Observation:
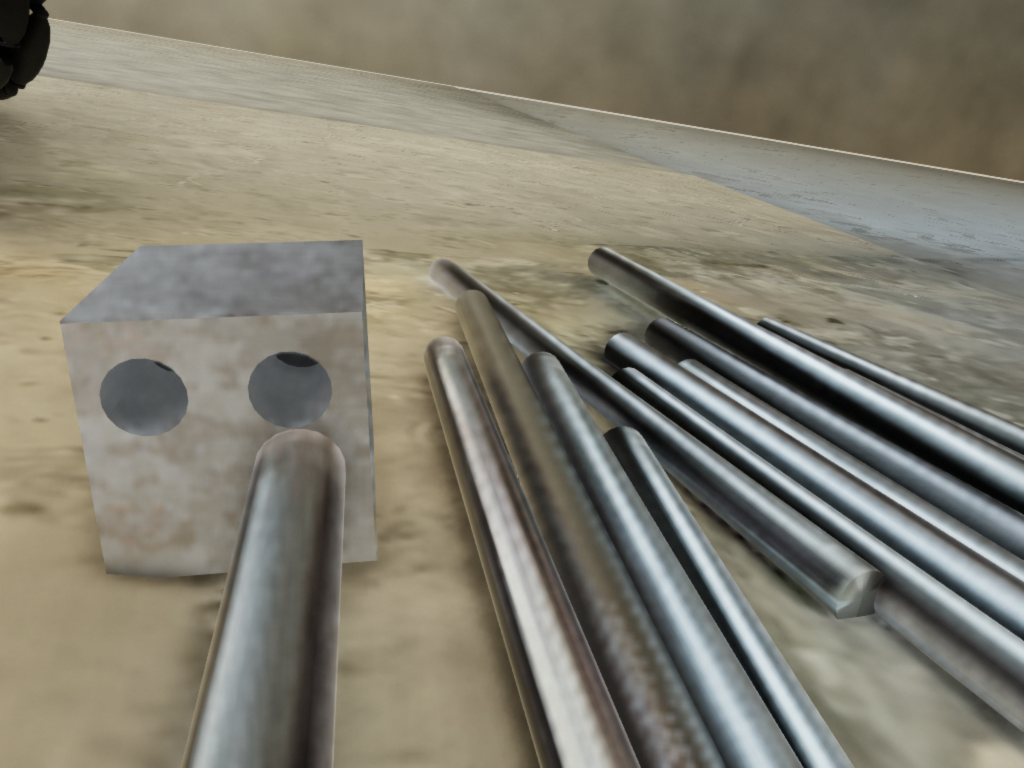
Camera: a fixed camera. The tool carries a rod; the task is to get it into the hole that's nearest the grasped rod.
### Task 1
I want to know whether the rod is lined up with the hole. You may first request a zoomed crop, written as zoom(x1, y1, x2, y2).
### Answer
zoom(150, 310, 510, 670)
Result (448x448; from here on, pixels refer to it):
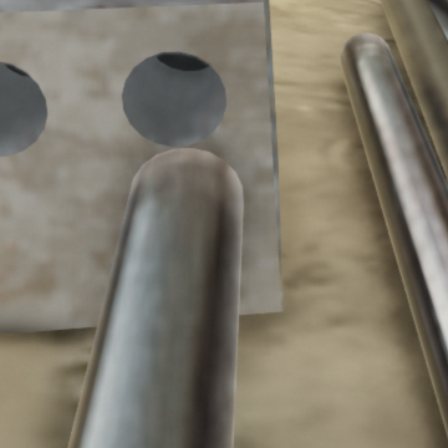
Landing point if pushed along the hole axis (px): (198, 116)

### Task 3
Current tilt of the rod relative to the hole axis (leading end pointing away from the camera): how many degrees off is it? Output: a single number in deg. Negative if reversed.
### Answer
-2

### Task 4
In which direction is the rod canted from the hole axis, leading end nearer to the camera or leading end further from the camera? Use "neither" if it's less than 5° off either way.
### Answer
neither
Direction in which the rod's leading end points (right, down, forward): [-0.15, -0.39, 0.91]
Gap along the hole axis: 23.1 mm
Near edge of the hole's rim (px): (182, 52)

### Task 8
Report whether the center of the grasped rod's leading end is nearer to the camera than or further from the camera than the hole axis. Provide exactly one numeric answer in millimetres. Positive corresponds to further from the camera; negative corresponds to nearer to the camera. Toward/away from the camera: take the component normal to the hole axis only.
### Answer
1.8
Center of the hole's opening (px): (174, 99)
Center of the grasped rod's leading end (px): (187, 193)
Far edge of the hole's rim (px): (167, 146)
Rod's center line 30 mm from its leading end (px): (164, 355)
